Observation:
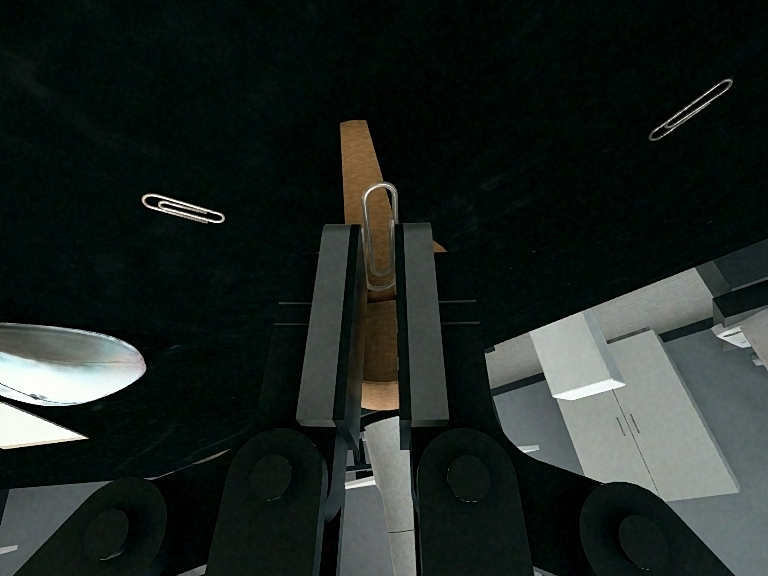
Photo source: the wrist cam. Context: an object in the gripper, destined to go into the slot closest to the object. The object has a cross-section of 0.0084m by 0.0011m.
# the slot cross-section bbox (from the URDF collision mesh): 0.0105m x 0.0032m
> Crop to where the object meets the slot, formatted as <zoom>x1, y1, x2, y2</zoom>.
<zoom>280, 160, 450, 330</zoom>
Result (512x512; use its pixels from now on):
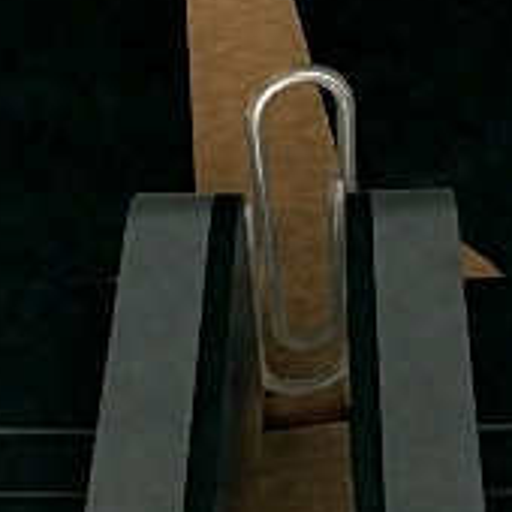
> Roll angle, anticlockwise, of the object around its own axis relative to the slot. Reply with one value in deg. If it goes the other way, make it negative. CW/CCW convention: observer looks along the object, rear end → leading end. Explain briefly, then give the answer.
Across its leading end, its midline runs from [267, 400] to [348, 381]
Matched to the slot, that would run from [266, 396] to [349, 385]
So it's rolled about 7° anticlockwise
Answer: 7
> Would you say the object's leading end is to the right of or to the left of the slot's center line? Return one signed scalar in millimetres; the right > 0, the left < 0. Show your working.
Leading end at [308, 390], slot at [307, 409]
Gap along the axis ≈ 8.5 mm
Pushed straight in, it lands at [309, 438]
Its miss has a component of 1.1 px to the right
Scale that way ≈ 11.93 px/mm
Offset = 1.1 / 11.93 = 0.1 mm
Answer: 0.1
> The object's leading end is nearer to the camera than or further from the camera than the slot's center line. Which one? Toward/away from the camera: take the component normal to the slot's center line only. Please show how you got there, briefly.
Leading end at [308, 390], slot at [307, 409]
Gap along the axis ≈ 8.5 mm
Pushed straight in, it lands at [309, 438]
Its miss has a component of 29.6 px nearer to the camera
Scale that way ≈ 10.69 px/mm
Offset = 29.6 / 10.69 = 2.8 mm
Answer: nearer
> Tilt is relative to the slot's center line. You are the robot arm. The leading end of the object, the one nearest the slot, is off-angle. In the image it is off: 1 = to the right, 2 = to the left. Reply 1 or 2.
1
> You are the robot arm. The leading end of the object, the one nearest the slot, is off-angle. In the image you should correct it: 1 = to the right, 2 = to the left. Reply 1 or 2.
2
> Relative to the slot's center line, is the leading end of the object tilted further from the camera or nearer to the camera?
nearer
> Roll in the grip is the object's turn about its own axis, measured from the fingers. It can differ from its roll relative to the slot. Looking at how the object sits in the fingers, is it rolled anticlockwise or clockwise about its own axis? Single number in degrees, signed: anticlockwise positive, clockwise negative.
16
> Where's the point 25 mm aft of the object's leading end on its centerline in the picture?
[292, 126]
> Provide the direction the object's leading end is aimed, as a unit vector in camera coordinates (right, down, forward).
[0.03, 0.64, 0.76]
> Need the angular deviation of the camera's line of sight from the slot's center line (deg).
27°
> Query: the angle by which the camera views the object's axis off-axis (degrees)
40°
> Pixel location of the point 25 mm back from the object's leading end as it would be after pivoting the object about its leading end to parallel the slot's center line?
[304, 189]
